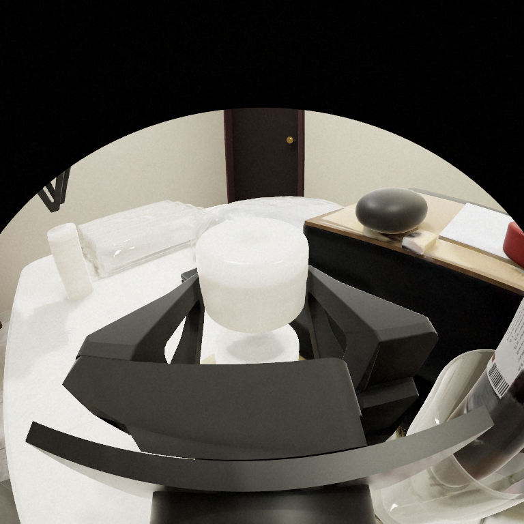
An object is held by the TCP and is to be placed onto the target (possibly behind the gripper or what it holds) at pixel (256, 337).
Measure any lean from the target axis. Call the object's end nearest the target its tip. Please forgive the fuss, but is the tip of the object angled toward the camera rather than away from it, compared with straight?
No
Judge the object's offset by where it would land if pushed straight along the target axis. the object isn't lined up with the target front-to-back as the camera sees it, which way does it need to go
back, away from the camera
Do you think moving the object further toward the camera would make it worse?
Yes
